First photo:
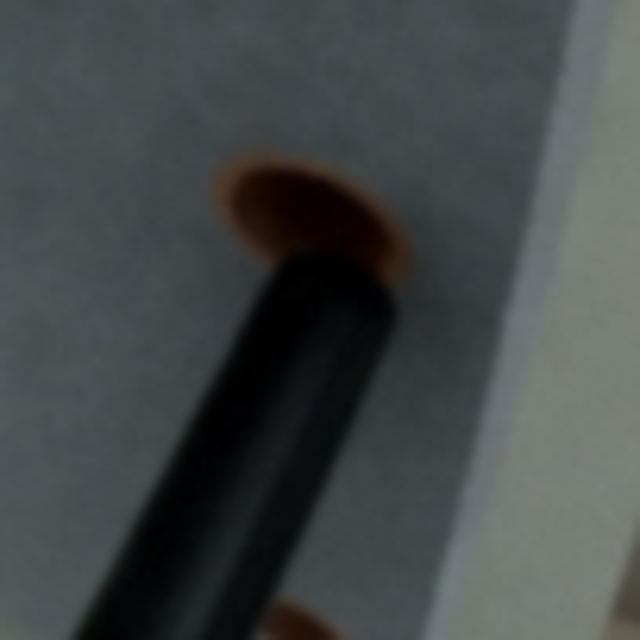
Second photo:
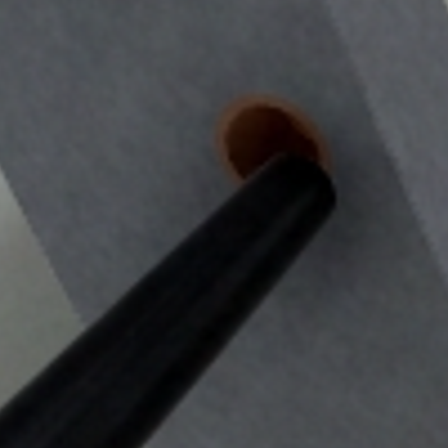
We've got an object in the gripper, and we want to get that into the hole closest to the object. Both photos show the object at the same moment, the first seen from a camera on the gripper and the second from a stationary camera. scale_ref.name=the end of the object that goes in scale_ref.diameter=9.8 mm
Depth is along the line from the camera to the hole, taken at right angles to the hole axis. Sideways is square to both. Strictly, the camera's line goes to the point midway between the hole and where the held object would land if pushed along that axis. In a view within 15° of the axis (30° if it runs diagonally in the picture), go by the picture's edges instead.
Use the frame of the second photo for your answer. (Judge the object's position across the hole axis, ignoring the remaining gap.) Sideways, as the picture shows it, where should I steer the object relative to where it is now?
Further left
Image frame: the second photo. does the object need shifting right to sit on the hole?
no
